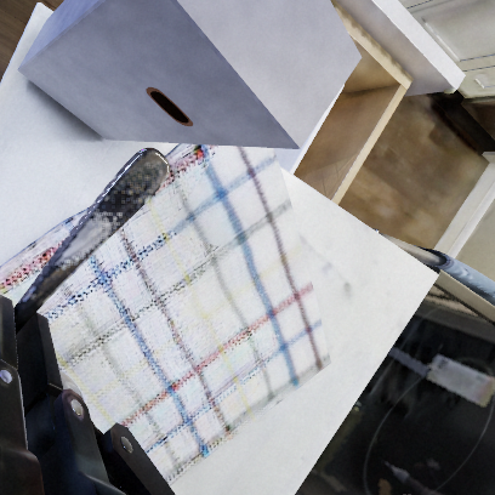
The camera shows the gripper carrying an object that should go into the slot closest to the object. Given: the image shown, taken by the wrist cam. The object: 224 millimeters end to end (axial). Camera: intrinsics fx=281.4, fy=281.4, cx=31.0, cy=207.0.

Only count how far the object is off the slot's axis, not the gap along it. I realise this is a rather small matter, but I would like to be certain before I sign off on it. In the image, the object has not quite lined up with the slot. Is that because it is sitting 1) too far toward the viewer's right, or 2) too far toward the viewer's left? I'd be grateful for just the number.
1
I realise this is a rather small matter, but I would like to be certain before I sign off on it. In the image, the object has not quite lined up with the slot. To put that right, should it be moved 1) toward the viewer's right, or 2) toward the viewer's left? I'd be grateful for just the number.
2
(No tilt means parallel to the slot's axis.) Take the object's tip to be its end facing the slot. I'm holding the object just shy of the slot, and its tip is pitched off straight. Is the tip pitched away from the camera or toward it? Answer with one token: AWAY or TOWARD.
TOWARD
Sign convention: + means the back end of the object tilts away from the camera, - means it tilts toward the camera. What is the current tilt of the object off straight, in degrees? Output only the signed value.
+4
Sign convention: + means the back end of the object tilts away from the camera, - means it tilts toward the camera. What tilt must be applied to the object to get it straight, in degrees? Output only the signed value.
-4
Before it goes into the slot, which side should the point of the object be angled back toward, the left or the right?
It should be angled back toward the left.
